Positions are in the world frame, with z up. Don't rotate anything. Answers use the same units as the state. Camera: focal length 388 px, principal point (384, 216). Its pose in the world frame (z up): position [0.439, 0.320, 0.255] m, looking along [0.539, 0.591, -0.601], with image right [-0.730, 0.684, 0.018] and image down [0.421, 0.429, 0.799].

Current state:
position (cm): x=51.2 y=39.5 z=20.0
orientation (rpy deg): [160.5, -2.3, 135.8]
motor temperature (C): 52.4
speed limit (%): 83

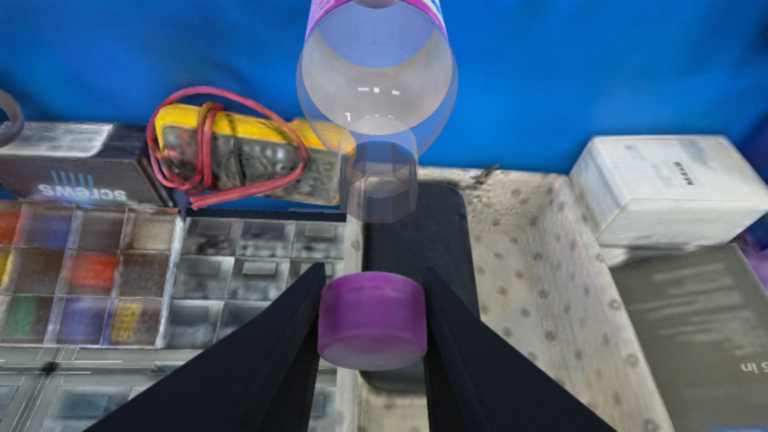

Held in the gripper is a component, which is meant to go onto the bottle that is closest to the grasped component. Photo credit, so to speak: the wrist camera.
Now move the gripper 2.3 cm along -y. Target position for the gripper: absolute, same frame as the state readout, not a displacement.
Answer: x=51.2 y=37.2 z=20.0
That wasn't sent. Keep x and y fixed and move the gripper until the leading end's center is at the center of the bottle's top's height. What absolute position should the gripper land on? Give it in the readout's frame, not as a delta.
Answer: x=51.2 y=39.5 z=17.6
